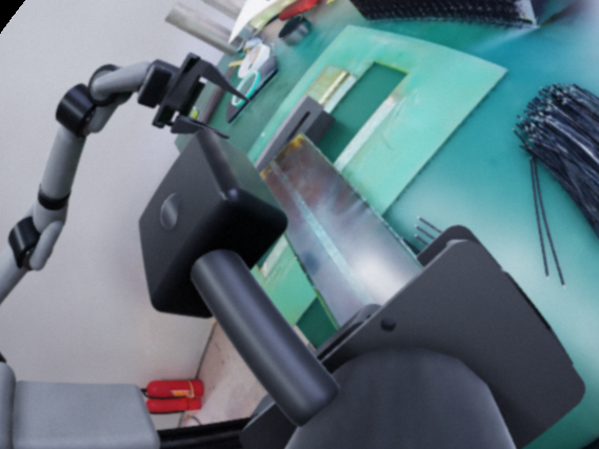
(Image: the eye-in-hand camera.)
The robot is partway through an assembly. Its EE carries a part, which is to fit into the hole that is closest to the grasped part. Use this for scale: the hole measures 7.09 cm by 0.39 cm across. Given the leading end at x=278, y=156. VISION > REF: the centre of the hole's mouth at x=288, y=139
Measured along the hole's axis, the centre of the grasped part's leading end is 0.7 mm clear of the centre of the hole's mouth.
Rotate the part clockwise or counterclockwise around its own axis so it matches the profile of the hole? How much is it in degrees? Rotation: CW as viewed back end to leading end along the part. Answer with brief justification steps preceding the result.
Across its leading end, its midline runs from x=255, y=180 to x=301, y=132
Matched to the hole, that would run from x=259, y=182 to x=298, y=129
So it's rolled about 10° clockwise
So: Counterclockwise, 10°
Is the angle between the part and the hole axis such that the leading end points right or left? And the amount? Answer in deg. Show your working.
Leading end at x=278, y=156
50 mm back along its center line: x=293, y=178
If it were straight, that would be at x=280, y=166
The difference has a component of 11.6 px right
At about 1.09 px/mm, that's 11.6 / 1.09 = 10.6 mm
Its back end leans asin(10.6 / 50) = 12° that way, so its leading end points left
So: Left, 12°
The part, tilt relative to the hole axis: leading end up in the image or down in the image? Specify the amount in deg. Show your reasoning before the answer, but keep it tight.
Leading end at x=278, y=156
50 mm back along its center line: x=293, y=178
If it were straight, that would be at x=280, y=166
The difference has a component of 14.2 px down in the image
At about 1.04 px/mm, that's 14.2 / 1.04 = 13.7 mm
Its back end leans asin(13.7 / 50) = 16° that way, so its leading end points up in the image
So: Up, 16°
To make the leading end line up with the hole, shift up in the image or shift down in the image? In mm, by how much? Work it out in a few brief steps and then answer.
Leading end at x=278, y=156, hole at x=288, y=139
Gap along the axis ≈ 0.7 mm
Pushed straight in, it lands at x=277, y=156
Its miss has a component of 15.0 px down in the image
Scale that way ≈ 0.92 px/mm
Offset = 15.0 / 0.92 = 16.3 mm
So: Up, 16.3 mm
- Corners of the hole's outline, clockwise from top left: x=307, y=110, x=310, y=113, x=271, y=167, x=268, y=166
